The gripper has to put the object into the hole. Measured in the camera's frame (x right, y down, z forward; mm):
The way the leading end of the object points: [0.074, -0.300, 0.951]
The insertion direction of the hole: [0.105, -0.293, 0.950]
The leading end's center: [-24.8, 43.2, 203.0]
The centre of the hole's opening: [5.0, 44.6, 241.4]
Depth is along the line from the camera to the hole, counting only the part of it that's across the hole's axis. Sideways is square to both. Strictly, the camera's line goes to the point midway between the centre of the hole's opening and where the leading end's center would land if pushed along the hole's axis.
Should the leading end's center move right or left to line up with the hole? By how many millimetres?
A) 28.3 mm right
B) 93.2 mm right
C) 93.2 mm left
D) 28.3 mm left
A
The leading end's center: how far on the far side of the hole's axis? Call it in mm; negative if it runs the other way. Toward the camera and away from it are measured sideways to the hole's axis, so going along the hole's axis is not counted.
-5.1
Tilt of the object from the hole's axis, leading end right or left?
Left
